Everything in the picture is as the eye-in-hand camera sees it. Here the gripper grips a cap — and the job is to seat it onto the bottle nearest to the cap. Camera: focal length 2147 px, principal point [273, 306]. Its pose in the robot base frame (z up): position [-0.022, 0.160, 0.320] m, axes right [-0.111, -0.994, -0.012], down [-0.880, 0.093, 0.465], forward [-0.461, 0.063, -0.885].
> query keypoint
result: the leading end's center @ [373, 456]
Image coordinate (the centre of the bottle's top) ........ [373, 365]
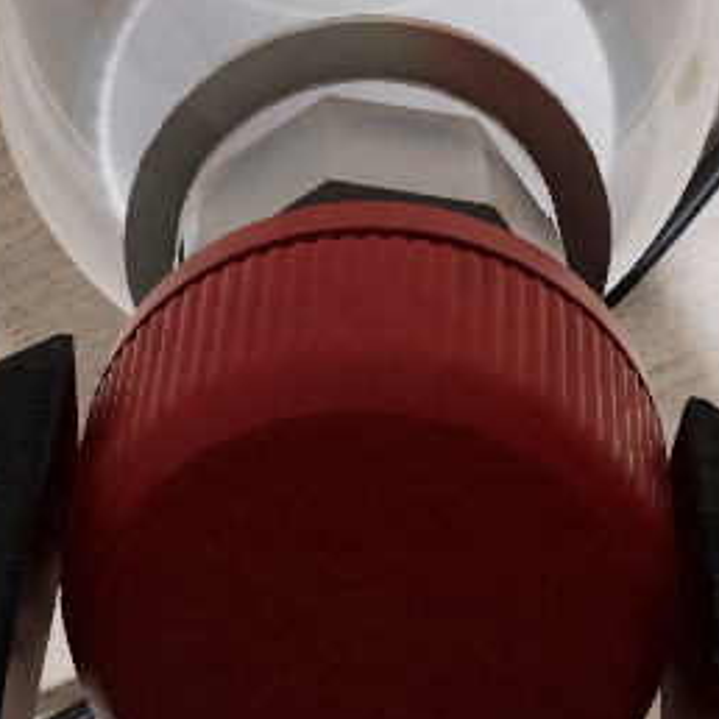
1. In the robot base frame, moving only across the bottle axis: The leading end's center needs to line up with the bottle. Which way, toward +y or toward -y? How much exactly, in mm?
0.2 mm -y
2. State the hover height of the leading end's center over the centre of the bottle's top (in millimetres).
15.9
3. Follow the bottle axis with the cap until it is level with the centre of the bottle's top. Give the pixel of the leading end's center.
[365, 318]
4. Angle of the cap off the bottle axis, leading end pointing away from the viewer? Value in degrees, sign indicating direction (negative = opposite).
-0.2
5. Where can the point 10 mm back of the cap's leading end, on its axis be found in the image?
[368, 562]
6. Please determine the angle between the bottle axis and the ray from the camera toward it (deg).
29.4
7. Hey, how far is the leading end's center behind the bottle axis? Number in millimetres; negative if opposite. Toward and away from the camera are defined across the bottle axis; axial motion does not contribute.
-3.3
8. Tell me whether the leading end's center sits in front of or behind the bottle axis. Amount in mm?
3.3 mm in front
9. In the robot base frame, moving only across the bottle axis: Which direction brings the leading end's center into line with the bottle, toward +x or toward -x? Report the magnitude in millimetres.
3.4 mm -x
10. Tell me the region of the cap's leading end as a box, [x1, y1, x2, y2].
[92, 201, 659, 681]
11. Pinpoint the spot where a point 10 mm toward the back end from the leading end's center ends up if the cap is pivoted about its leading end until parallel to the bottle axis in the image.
[379, 561]
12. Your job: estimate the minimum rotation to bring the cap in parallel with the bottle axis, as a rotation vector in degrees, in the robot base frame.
[3, 0, 0]
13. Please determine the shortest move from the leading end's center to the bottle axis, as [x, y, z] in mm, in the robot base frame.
[-3.4, -0.2, 0.0]
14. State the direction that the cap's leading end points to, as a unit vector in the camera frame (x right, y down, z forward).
[0.07, -0.47, 0.88]
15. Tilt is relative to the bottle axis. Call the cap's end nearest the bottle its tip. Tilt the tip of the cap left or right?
Left
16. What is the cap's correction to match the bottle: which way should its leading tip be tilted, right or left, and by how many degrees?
Left, 3.1 degrees
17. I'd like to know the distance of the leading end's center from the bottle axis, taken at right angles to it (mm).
3.4
